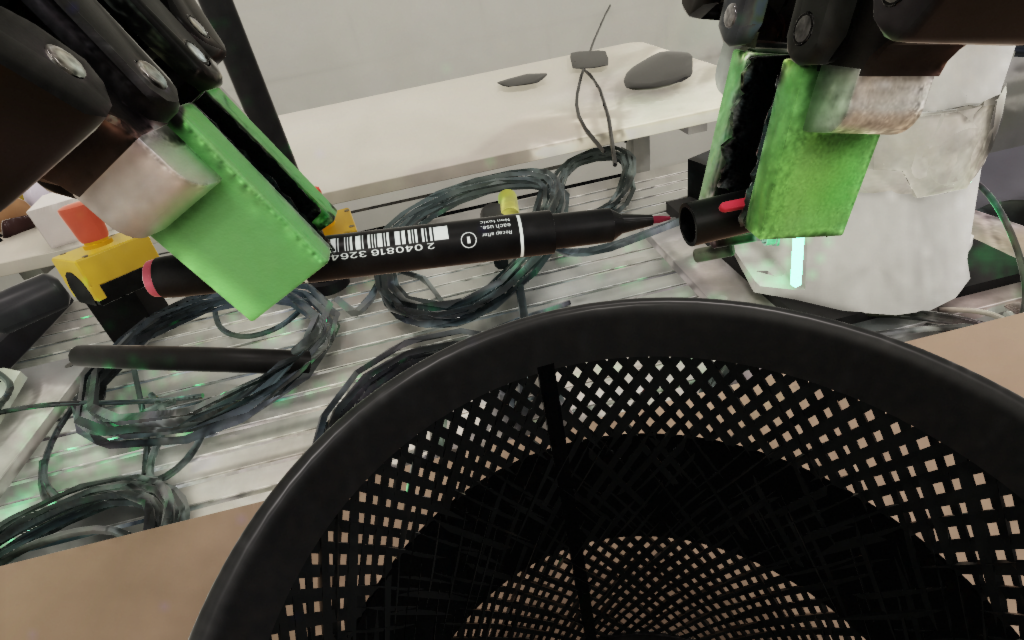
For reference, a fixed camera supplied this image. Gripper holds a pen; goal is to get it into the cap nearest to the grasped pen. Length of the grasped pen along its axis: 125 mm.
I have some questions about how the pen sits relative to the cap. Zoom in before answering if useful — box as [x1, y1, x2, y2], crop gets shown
[550, 120, 730, 300]
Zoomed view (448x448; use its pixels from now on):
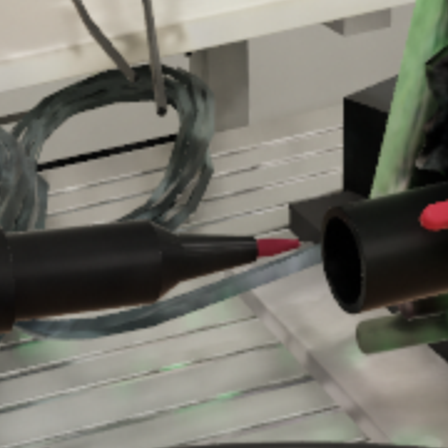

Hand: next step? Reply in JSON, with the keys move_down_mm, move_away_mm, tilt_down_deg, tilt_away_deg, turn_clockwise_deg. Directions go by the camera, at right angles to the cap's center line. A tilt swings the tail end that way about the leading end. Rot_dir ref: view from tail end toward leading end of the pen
{"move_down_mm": 2.7, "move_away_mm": -4.3, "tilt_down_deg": 6, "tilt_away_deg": 4, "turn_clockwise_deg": 0}
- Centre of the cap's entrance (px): (342, 261)
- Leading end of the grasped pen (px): (300, 243)
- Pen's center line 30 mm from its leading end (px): (12, 277)
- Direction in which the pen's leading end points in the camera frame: [0.98, -0.13, 0.11]
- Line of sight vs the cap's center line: 69°
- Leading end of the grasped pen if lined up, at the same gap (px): (320, 266)
